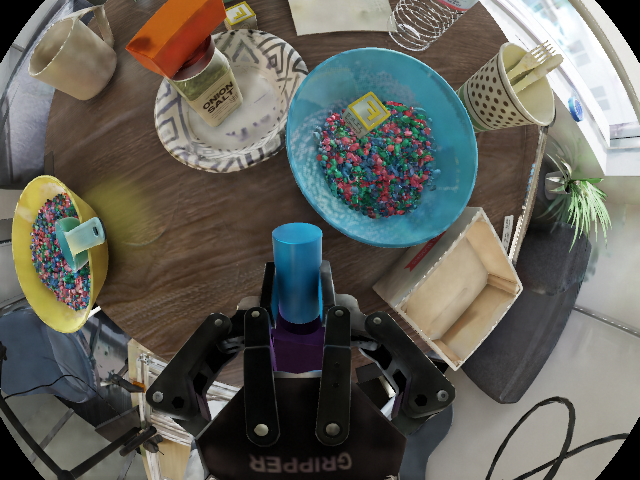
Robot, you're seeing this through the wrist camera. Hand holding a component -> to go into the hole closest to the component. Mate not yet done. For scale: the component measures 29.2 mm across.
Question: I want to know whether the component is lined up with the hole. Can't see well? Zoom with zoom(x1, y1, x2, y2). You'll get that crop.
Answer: zoom(170, 200, 370, 400)
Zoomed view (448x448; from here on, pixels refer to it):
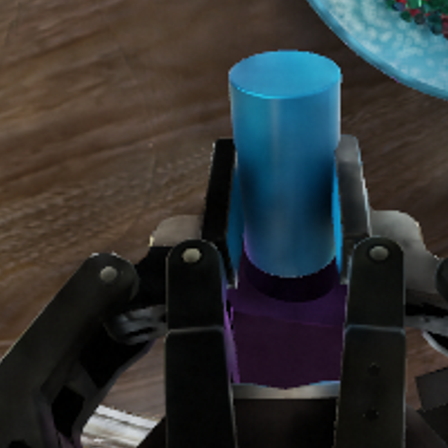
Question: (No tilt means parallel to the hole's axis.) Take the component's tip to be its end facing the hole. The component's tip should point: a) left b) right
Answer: a
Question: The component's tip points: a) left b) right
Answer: b
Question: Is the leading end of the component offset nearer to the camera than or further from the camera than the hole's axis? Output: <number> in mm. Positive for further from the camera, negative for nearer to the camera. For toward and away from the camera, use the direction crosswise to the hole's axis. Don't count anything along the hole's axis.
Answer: -6.8
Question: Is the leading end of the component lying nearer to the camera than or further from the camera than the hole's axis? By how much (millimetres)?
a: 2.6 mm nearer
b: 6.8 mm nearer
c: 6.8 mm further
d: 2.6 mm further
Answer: b
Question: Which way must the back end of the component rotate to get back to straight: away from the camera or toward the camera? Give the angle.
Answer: Away from the camera, 5°
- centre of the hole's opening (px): (290, 270)
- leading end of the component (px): (291, 245)
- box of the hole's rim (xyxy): [243, 241, 336, 302]
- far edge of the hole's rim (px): (294, 242)
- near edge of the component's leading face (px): (286, 278)
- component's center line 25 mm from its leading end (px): (288, 181)
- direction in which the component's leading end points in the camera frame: [-0.01, 0.90, 0.44]
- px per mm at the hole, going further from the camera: 1.9
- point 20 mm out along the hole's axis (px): (298, 223)
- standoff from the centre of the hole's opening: 15.8 mm
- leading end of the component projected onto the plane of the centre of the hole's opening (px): (285, 282)
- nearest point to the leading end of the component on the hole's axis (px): (296, 233)
